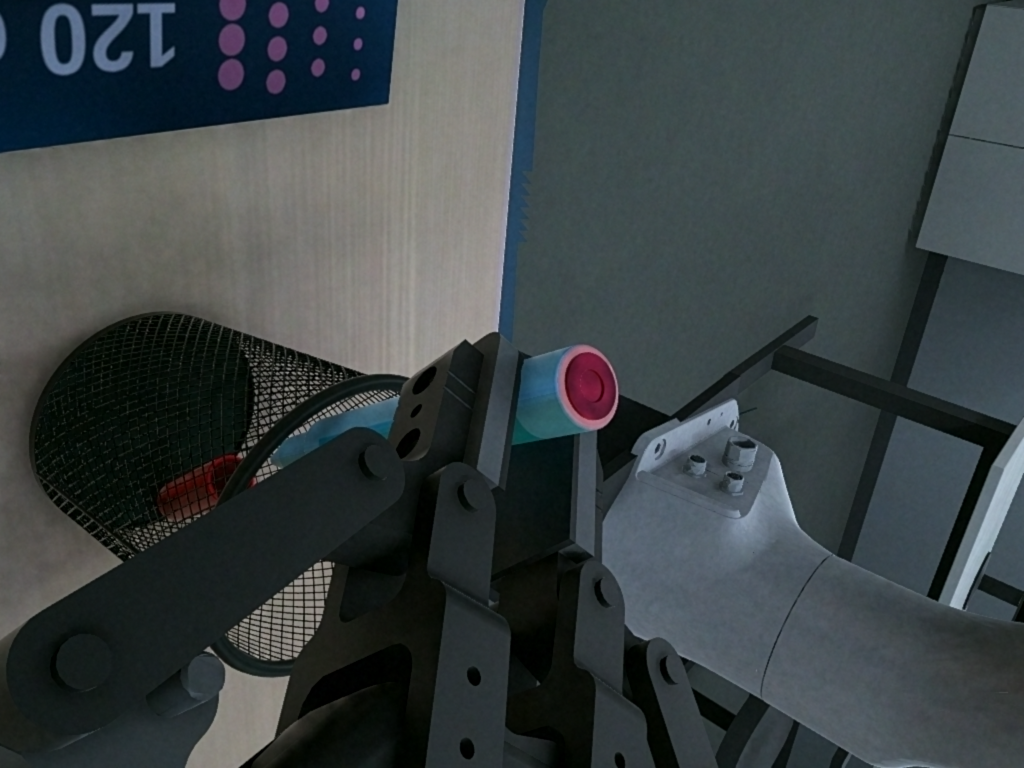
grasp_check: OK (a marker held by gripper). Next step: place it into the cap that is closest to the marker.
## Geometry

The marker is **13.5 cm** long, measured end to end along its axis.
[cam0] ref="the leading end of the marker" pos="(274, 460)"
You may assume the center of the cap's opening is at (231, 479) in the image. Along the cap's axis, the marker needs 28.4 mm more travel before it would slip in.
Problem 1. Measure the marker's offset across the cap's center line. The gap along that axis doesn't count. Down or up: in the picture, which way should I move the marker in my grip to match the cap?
down
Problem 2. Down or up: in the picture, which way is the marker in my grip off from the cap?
up
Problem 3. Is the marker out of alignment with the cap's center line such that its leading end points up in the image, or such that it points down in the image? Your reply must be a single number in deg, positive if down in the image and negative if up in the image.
-4
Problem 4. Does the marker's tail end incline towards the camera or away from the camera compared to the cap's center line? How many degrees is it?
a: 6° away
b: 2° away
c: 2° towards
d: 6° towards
d
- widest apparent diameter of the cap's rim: 43 px
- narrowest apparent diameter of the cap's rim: 40 px
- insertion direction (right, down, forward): [-0.68, 0.25, 0.69]
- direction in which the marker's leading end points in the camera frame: [-0.64, 0.17, 0.75]
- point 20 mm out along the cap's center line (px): (261, 468)
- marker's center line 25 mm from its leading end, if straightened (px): (318, 443)
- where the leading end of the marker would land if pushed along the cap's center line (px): (231, 477)
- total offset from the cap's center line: 0.8 mm
